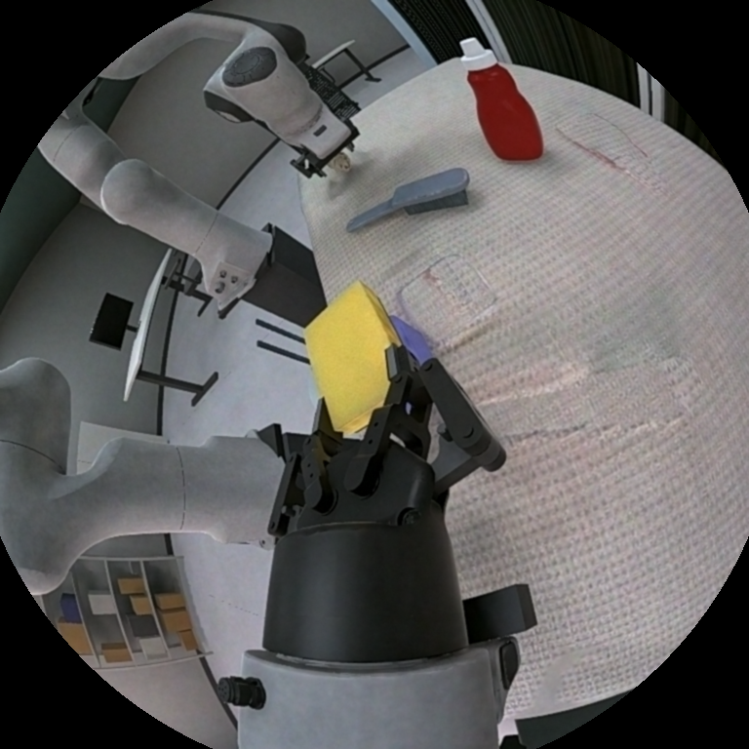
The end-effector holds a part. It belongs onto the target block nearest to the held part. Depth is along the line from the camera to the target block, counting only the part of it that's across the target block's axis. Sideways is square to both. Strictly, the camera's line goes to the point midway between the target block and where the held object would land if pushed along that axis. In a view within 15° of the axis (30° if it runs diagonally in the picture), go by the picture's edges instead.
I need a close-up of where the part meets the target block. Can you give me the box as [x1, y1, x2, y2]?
[270, 290, 460, 480]
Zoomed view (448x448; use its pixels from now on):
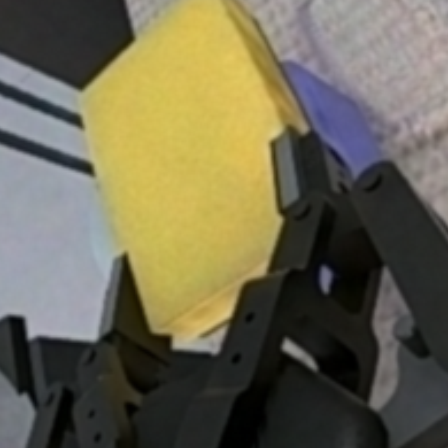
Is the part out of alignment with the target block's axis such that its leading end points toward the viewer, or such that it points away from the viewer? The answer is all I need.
Toward
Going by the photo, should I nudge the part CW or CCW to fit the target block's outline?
Nudge it 3° CW.
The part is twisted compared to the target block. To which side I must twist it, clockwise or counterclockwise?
Clockwise
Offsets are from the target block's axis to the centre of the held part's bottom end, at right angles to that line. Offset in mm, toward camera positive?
6.1 mm
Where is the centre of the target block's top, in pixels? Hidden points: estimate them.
[241, 175]
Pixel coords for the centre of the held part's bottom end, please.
[230, 169]
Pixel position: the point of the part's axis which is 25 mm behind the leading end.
[182, 147]
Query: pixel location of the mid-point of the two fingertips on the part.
[218, 216]
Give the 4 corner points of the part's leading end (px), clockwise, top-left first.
[131, 121], [256, 15], [368, 236], [201, 340]
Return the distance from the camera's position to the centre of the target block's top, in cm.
24.3 cm
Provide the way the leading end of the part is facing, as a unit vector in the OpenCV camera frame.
[0.58, 0.24, 0.78]
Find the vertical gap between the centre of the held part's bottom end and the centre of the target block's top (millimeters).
14.8 mm
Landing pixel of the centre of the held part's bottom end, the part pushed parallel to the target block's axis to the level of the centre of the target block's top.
[254, 179]
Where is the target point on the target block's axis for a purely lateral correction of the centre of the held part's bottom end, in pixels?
[217, 164]
